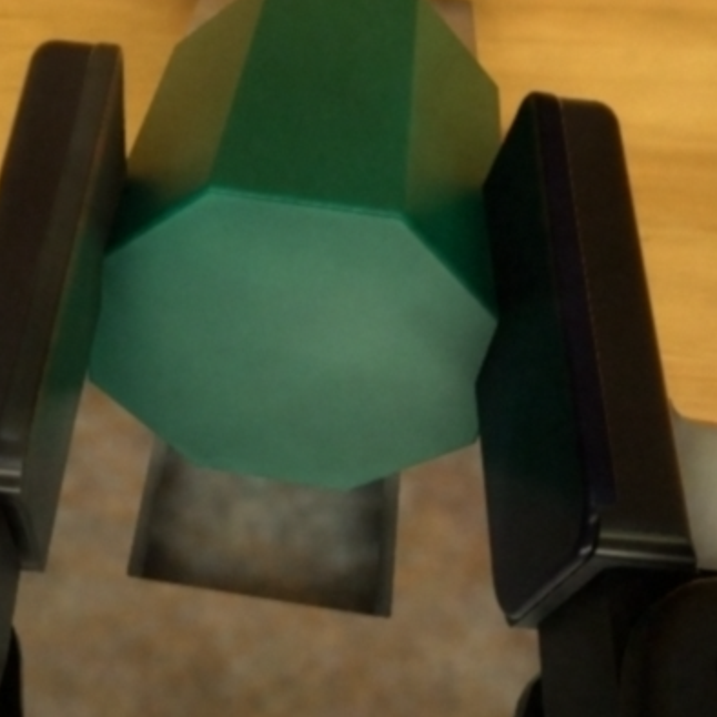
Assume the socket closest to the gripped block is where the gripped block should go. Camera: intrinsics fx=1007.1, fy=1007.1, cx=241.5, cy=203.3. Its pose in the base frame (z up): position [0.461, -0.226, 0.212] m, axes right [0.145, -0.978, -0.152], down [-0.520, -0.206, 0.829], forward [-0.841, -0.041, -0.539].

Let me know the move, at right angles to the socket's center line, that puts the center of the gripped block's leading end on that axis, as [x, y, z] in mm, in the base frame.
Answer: [0.0, 0.1, -3.2]
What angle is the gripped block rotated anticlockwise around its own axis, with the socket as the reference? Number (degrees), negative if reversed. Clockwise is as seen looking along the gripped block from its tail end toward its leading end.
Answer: -1
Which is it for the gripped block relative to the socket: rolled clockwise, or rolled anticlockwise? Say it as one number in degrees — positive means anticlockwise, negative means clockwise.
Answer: -1
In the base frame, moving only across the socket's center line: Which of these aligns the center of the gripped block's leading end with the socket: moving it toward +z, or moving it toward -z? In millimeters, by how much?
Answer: -z, 3 mm
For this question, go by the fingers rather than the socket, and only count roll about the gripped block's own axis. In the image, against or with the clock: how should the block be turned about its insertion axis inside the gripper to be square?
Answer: against the clock
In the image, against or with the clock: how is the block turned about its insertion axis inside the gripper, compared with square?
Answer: with the clock
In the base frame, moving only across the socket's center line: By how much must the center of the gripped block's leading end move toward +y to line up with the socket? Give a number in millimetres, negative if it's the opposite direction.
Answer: 0
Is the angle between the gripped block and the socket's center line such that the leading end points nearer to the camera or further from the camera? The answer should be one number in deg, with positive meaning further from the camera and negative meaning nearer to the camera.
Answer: -17
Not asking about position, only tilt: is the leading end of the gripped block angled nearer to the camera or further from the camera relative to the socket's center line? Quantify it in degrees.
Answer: Nearer, 17°
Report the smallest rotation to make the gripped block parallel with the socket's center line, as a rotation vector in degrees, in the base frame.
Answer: [2, -17, -1]
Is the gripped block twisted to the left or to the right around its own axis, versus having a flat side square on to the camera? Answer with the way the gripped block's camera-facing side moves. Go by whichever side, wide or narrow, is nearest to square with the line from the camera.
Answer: Left
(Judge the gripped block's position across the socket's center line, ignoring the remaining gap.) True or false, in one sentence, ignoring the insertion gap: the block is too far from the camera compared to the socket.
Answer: False, it is not too far from the camera.
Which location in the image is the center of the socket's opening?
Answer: (275, 464)
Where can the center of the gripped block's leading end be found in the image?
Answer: (293, 343)
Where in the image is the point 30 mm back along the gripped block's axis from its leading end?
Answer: (317, 135)
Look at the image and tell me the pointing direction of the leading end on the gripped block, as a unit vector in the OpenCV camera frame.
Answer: [-0.05, 0.77, 0.64]
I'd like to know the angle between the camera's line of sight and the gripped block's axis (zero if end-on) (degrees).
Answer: 42°
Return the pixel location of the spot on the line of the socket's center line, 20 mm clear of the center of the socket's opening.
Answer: (281, 420)
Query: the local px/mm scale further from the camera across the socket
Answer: 6.0
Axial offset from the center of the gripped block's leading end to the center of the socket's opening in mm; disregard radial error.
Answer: 53 mm
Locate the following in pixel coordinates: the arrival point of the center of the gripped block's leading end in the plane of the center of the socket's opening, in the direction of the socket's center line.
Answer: (272, 484)
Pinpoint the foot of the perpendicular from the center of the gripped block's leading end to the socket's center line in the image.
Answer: (296, 319)
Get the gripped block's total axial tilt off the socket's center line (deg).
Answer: 17°
